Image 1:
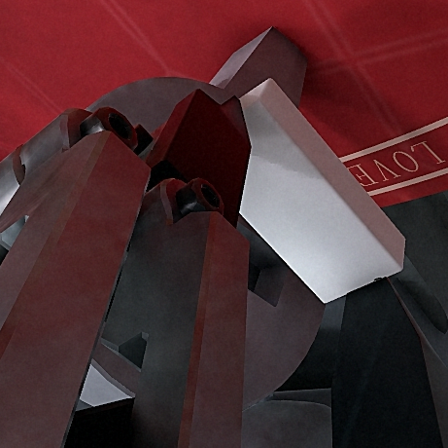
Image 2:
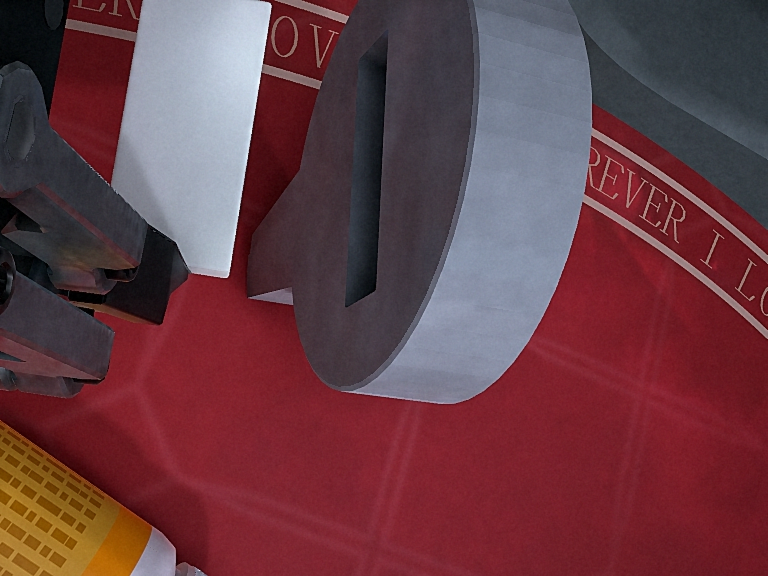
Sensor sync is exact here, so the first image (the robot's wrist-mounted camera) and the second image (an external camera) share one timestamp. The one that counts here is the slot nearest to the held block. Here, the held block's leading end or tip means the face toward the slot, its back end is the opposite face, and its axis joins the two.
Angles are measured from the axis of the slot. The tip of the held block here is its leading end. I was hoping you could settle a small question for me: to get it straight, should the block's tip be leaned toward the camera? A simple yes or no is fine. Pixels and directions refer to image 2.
No

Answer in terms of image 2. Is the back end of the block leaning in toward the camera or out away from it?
away

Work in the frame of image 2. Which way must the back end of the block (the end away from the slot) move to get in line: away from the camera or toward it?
Toward it

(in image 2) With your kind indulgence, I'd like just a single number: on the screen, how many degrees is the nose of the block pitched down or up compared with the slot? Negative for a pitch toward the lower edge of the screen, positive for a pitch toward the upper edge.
+2°

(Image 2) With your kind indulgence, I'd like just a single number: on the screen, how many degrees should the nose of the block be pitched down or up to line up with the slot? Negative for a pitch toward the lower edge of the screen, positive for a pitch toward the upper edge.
-2°

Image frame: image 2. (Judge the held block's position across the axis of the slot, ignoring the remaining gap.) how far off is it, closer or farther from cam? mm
closer, 4.2 mm

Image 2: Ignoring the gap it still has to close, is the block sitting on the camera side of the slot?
Yes
